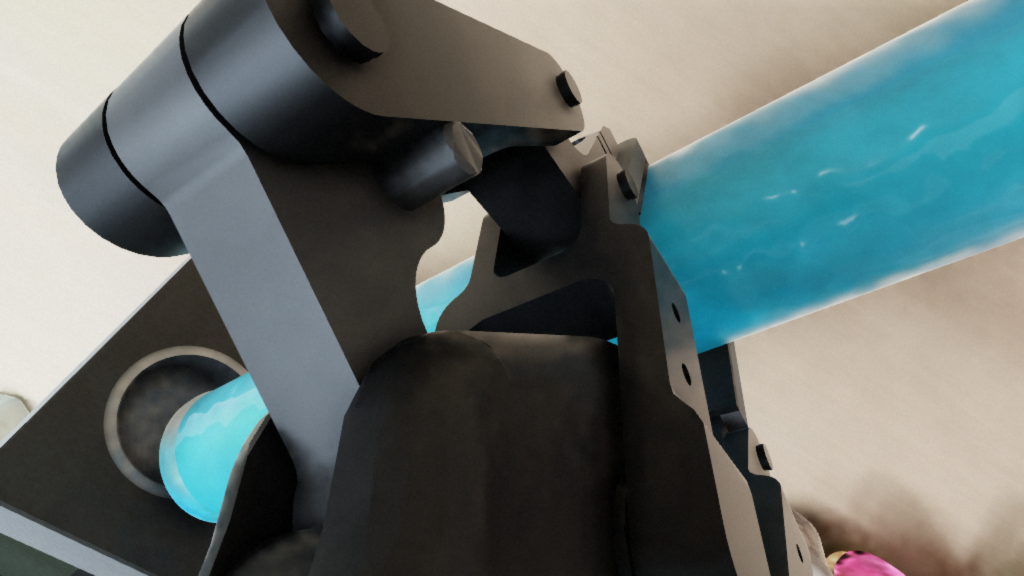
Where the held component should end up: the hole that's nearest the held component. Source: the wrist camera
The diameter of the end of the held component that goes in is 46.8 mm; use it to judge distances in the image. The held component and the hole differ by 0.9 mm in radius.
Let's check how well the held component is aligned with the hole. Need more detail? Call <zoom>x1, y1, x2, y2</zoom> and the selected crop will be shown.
<zoom>60, 246, 390, 576</zoom>
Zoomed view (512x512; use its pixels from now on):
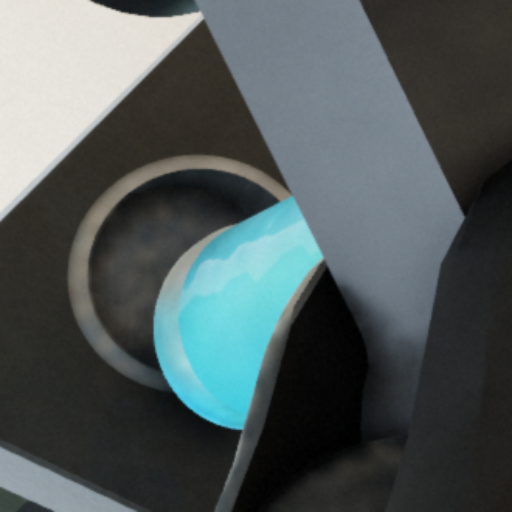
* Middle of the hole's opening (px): x=208, y=267
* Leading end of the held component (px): x=253, y=325
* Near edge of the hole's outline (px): x=97, y=316
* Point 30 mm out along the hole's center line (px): x=276, y=232
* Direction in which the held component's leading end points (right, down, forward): [-0.83, 0.40, 0.39]
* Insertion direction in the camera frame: [-0.78, 0.38, 0.50]
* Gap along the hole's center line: 4 mm
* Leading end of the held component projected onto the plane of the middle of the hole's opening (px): x=244, y=329
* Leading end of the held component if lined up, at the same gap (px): x=218, y=262
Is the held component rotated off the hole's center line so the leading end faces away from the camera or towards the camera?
Towards
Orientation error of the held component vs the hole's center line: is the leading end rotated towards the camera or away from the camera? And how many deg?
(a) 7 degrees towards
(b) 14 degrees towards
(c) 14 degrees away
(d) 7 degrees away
a
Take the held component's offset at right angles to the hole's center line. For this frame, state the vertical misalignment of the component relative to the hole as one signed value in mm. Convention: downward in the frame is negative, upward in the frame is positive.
-17 mm
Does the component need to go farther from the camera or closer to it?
Closer to the camera, by 1 mm.
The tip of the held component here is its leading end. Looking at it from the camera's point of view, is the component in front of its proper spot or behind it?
behind
